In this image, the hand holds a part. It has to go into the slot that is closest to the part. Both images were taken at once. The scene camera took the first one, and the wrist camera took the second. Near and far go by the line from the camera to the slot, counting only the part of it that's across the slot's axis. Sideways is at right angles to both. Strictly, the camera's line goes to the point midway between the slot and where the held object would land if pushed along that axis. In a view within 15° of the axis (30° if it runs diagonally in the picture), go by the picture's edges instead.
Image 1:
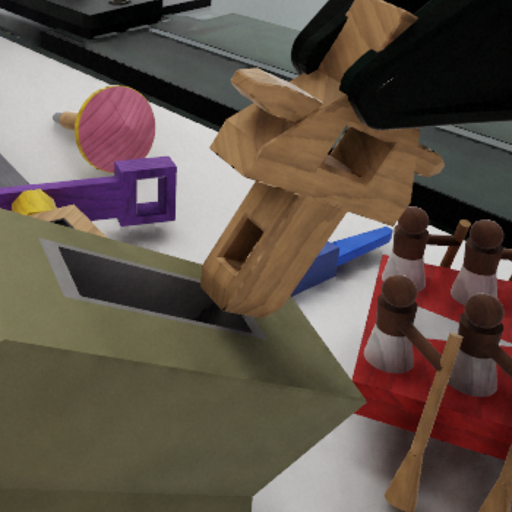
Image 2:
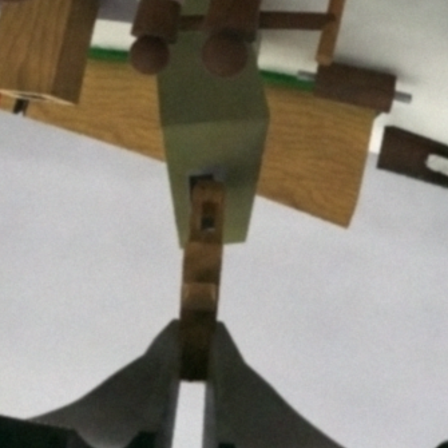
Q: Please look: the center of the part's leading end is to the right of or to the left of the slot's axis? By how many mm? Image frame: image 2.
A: right, 2.0 mm
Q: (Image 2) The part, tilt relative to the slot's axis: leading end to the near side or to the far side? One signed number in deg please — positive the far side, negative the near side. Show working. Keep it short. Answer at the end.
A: If it were straight, the part would be seen about 62° from end-on
It's seen about 64° from end-on
Its rear end leans 64 - 62 = 2° to the far side, so its leading end points to the near side
Answer: -2
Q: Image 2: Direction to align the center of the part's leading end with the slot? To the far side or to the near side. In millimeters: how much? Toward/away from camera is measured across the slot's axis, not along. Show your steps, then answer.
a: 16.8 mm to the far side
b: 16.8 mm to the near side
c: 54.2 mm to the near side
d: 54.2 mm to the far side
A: Image 2: leading end at (210, 188), slot at (206, 205)
Image 1: leading end at (230, 302), slot at (160, 292)
Let g be the gap along the axis, d the offset away from image 2's camera, and s the offset to the right in image 2
s ≈ 2.0 mm
In image 2 it looks -5.2 mm out along the axis: 0.9 g + 0.43 d = -5.2
In image 1 it looks 7.8 mm out along the axis: 0.9 g - 0.37 d - 0.24 s = 7.8
Solving: g = 2.3 mm, d = -16.8 mm
Answer: a
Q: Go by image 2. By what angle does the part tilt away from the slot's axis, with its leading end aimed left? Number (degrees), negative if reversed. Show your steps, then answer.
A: Leading end at (210, 188)
50 mm back along its center line: (196, 345)
If it were straight, that would be at (230, 344)
The difference has a component of 33.6 px left
At about 3.49 px/mm, that's 33.6 / 3.49 = 9.6 mm
Its rear end leans asin(9.6 / 50) = 11° that way, so its leading end points right
Answer: -11
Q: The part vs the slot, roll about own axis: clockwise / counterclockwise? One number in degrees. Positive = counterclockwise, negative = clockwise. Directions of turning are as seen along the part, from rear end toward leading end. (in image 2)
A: -1
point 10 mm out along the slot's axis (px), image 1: (195, 255)
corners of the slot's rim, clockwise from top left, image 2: (188, 175), (223, 172), (220, 227), (192, 230)
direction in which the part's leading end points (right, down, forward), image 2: [0.09, -0.94, 0.32]
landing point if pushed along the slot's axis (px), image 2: (209, 182)
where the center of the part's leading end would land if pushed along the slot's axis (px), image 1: (223, 310)
